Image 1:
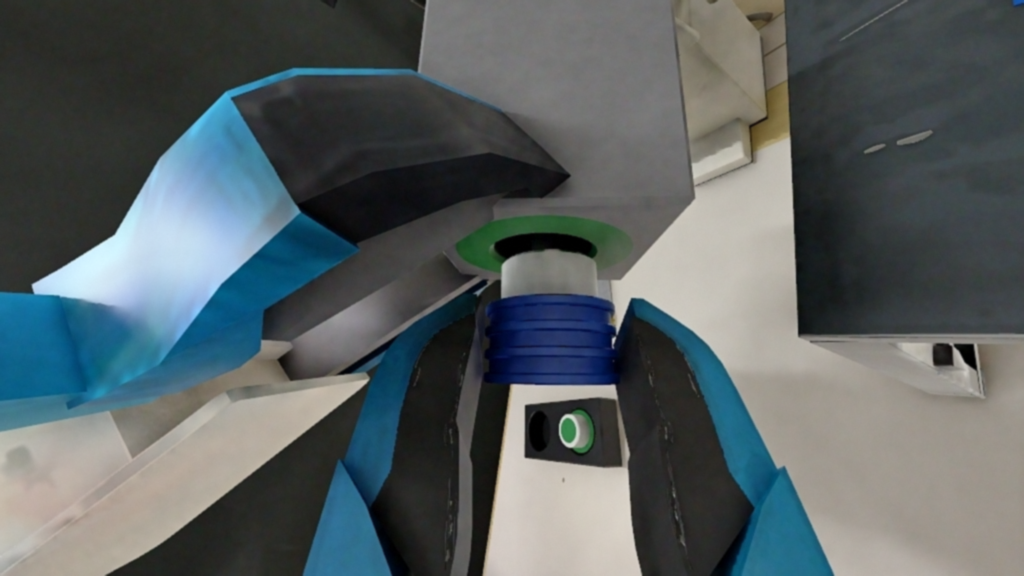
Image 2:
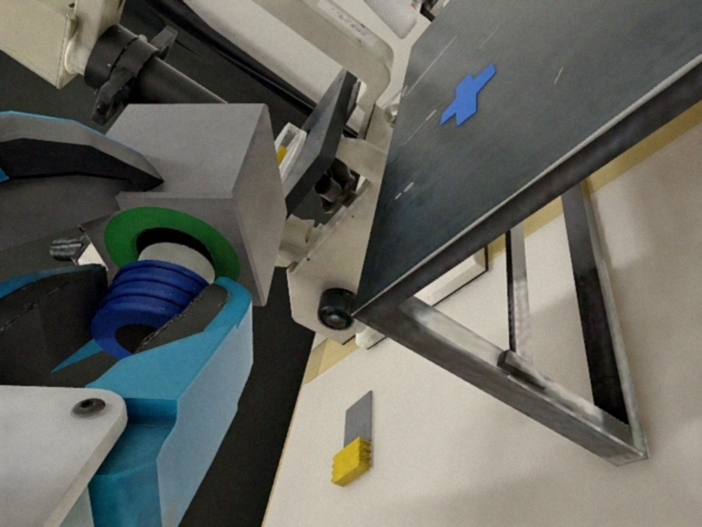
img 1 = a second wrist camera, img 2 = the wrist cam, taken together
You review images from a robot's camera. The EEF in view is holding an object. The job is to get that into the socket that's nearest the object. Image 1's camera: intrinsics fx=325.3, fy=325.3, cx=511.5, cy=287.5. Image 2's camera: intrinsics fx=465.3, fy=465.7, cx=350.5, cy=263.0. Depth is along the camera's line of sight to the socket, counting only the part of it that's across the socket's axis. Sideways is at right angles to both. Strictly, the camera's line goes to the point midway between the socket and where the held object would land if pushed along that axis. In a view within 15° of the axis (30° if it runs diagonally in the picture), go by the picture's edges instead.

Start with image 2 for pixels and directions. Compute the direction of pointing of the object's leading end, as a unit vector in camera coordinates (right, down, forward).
[0.04, -0.73, 0.68]

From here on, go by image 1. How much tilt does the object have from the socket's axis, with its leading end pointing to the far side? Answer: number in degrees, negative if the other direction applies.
1

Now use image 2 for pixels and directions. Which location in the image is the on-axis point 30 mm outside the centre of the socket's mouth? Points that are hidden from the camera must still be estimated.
(149, 312)

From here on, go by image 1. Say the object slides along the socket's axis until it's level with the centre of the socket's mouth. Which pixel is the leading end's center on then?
(548, 256)

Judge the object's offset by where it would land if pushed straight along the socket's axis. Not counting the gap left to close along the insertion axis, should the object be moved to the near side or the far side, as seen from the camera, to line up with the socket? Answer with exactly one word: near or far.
near

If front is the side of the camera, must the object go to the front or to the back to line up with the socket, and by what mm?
To the front, 3.2 mm.

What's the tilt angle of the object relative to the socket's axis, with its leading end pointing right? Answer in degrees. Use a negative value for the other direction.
-1

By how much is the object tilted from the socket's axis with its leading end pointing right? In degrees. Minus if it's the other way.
-1

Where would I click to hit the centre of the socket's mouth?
(541, 253)

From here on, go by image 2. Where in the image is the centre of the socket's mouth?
(173, 257)

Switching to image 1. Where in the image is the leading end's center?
(548, 265)

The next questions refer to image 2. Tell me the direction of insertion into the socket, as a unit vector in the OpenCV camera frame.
[0.05, -0.74, 0.67]

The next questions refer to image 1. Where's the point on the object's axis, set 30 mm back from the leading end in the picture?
(549, 353)

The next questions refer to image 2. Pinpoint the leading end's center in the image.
(178, 267)

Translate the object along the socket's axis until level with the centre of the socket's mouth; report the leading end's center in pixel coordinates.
(180, 262)
